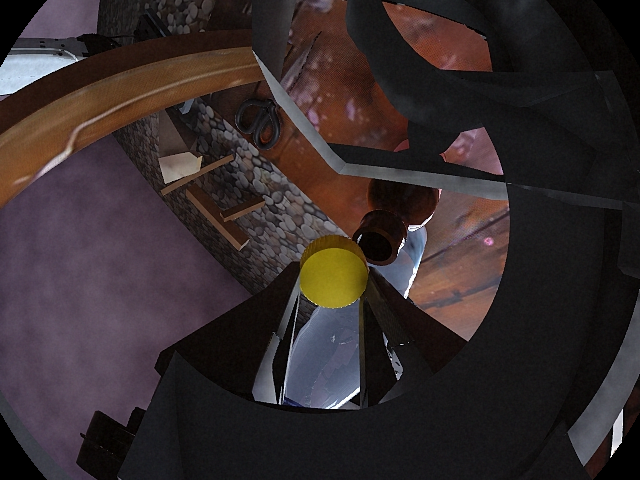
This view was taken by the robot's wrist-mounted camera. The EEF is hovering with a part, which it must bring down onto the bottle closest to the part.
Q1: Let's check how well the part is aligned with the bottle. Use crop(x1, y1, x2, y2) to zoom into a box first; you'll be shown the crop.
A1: crop(260, 200, 430, 370)
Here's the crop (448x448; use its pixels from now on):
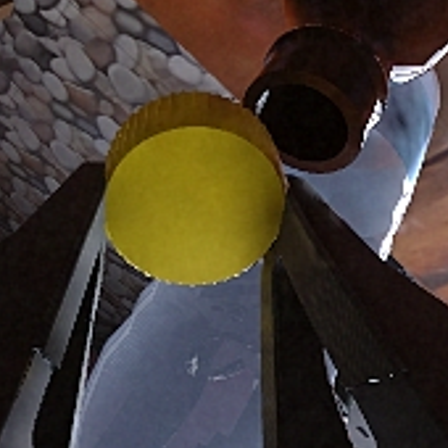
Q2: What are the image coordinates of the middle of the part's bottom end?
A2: (192, 173)
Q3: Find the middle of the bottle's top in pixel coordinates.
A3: (301, 124)
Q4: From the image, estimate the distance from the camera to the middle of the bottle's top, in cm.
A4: 12.9 cm
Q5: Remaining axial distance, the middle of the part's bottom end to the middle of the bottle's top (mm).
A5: 21.0 mm
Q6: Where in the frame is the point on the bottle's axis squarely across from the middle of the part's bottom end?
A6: (259, 197)
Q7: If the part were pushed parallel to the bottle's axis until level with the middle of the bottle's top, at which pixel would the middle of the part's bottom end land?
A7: (240, 105)
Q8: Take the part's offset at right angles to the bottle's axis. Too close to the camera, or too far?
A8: Too far.
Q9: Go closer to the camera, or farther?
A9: Closer.
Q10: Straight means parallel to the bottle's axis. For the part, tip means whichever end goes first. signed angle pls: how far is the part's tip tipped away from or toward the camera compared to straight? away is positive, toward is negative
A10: +31°
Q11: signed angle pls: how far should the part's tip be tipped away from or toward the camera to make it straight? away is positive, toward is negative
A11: -31°
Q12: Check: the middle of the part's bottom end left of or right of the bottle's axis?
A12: Left
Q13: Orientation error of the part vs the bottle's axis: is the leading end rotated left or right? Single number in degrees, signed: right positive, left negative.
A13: -18
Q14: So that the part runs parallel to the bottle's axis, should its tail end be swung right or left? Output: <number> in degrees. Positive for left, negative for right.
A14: 18
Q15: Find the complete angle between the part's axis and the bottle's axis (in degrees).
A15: 36°
